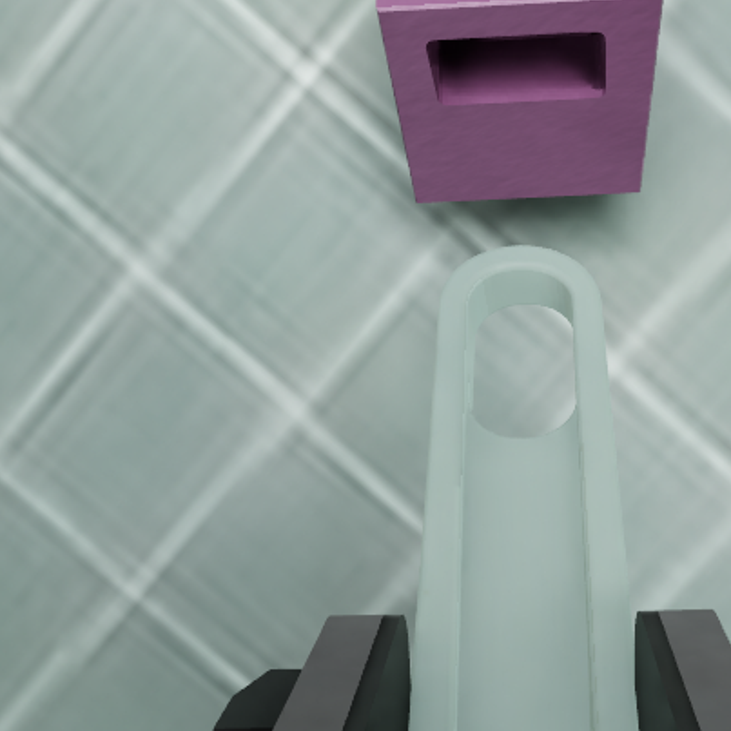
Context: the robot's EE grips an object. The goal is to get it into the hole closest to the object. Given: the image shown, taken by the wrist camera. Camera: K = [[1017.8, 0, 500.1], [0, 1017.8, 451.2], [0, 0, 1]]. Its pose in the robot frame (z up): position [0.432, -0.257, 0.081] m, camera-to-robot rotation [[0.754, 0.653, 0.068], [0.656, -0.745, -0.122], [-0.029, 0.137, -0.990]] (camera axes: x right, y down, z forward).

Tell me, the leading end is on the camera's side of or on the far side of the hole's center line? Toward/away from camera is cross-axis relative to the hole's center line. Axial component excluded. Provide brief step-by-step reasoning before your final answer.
Leading end at (523, 263), hole at (518, 70)
Gap along the axis ≈ 30.6 mm
Pushed straight in, it lands at (517, 83)
Its miss has a component of 13.7 px away from the camera
Scale that way ≈ 5.16 px/mm
Offset = 13.7 / 5.16 = 2.7 mm
Answer: Far side
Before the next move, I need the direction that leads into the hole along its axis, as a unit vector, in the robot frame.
[-0.59, 0.62, -0.52]
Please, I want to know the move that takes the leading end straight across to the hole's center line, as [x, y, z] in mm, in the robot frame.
[-0.8, 1.2, 2.3]
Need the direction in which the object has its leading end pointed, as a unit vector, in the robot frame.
[-0.50, 0.56, -0.67]
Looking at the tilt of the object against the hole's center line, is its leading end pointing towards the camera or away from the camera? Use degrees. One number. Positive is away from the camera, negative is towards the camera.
10
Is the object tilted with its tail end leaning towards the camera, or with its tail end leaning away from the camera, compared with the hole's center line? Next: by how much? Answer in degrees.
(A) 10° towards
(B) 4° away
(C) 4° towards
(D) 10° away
A
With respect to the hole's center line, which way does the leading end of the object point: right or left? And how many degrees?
1° right
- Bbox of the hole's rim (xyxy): [425, 30, 608, 106]
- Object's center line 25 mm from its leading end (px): (524, 416)
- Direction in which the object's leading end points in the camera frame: [0.01, -0.83, 0.56]
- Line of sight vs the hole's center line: 46°
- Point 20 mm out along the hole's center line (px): (522, 184)
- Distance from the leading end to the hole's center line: 2.7 mm
